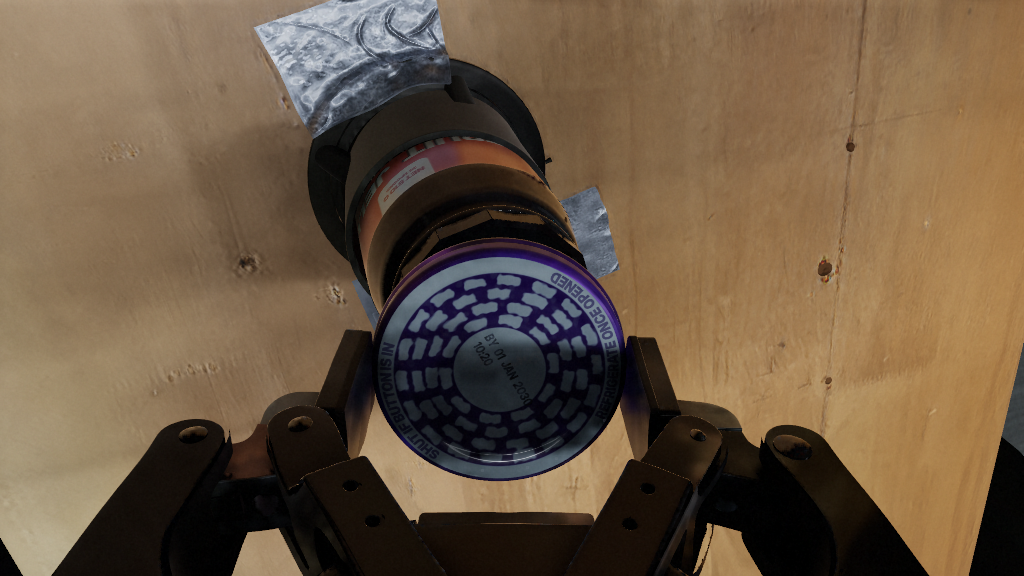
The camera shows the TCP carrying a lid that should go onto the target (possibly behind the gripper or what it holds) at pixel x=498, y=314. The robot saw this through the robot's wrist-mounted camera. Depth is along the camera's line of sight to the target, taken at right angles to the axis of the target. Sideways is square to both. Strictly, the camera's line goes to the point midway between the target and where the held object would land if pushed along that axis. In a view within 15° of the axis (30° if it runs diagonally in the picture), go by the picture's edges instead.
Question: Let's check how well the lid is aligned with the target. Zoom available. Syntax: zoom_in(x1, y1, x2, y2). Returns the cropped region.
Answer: zoom_in(180, 70, 670, 560)
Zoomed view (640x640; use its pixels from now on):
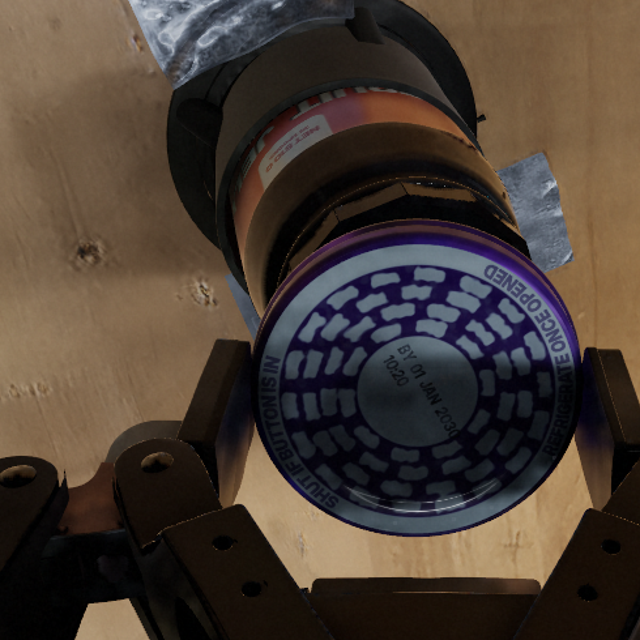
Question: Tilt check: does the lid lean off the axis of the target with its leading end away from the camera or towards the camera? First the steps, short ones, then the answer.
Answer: Leading end at [417, 376]
10 mm back along its center line: [417, 398]
If it were straight, that would be at [428, 402]
The difference has a component of 8.1 px towards the camera
At about 4.2 px/mm, that's 8.1 / 4.2 = 1.9 mm
Its rear end leans asin(1.9 / 10) = 11° that way, so its leading end points away from the camera
=> away
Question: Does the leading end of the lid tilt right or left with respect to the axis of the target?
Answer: right
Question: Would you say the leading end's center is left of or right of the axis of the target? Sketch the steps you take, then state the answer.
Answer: Leading end at [417, 376], target at [415, 319]
Gap along the axis ≈ 23.9 mm
Pushed straight on, it lands at [392, 322]
Its miss has a component of 22.5 px left
Scale that way ≈ 4.43 px/mm
Offset = 22.5 / 4.43 = 5.1 mm
=> left
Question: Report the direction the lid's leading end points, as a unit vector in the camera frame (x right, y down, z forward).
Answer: [-0.03, -0.33, 0.94]
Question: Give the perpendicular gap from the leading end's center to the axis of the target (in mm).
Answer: 5.4
